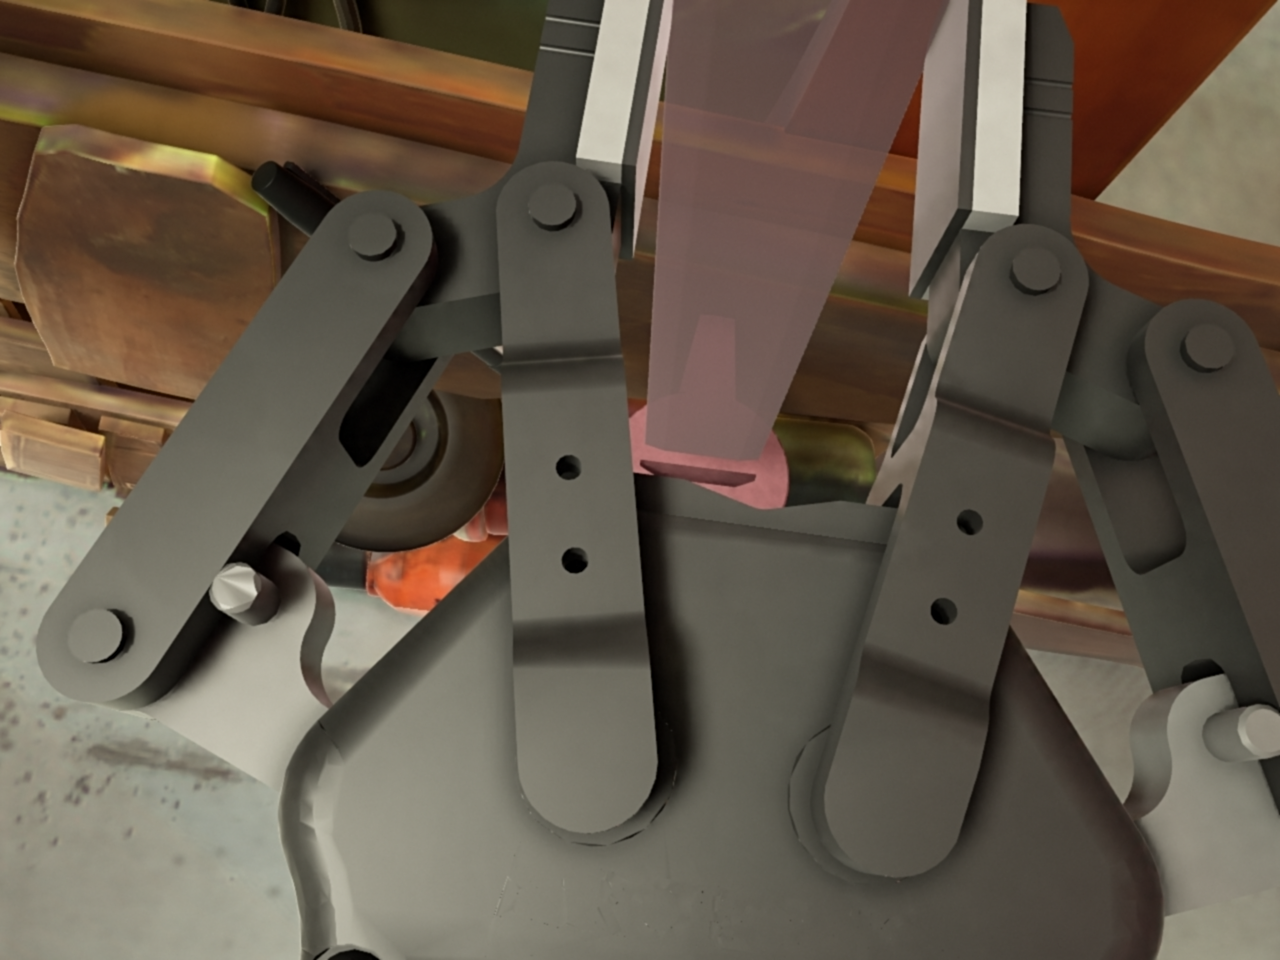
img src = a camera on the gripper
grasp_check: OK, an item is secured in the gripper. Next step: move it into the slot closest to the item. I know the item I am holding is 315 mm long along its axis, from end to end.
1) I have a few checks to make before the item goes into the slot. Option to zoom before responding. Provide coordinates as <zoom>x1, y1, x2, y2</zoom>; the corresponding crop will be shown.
<zoom>470, 120, 840, 490</zoom>
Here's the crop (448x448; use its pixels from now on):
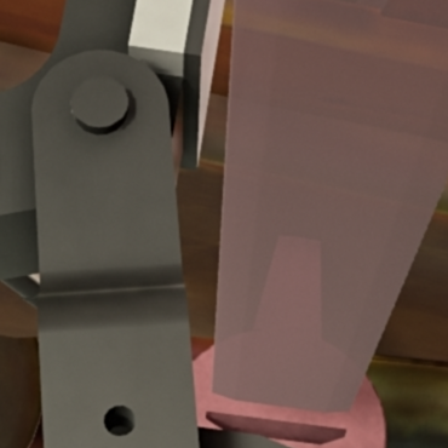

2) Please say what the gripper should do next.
Tilt the item's back end 5° further from the camera, pivoting on its leading end. Shift the item 3.4 mm further from the camera. Then guide it straight in.

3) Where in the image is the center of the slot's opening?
(275, 429)

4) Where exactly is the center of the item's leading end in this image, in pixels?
(280, 402)

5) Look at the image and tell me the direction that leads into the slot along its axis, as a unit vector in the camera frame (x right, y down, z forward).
[-0.01, 0.33, 0.94]

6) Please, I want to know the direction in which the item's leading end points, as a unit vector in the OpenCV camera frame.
[-0.01, 0.24, 0.97]

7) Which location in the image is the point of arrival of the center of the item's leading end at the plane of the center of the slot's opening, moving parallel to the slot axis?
(274, 441)
